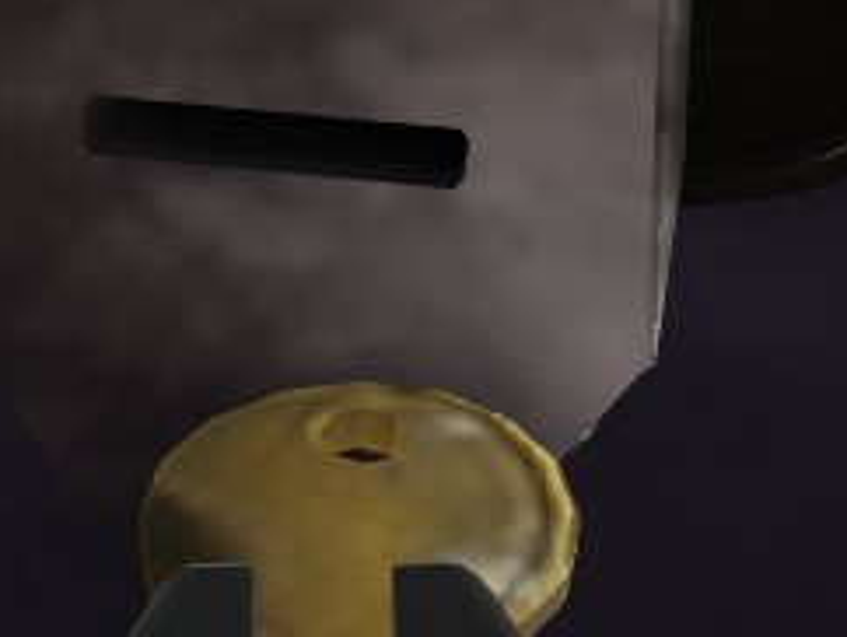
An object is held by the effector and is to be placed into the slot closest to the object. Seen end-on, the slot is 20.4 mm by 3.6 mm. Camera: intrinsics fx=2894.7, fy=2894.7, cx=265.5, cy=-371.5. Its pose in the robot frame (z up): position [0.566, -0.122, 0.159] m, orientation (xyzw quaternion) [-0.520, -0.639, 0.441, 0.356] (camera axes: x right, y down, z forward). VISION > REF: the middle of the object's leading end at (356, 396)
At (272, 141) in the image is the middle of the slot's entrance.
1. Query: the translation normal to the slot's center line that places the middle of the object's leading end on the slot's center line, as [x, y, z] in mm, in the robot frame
[0.0, -7.5, 2.3]
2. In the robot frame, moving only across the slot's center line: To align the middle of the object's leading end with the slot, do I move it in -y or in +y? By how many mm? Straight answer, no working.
7.5 mm -y
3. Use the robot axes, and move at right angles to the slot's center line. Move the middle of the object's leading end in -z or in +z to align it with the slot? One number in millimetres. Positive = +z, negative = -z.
+2.3
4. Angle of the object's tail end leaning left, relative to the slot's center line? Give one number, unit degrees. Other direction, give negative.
-9
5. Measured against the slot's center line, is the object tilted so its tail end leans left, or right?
Right
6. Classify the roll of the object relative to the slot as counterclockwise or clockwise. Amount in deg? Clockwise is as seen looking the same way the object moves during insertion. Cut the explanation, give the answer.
1 degree counterclockwise
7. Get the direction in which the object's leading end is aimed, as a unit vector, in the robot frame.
[-0.99, -0.16, 0.01]
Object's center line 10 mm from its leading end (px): (352, 539)
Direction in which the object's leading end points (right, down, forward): [0.05, -0.36, 0.93]
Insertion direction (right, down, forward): [0.21, -0.35, 0.91]
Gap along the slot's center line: 17.4 mm
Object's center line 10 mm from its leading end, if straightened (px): (314, 535)
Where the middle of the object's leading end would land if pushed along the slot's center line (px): (416, 196)
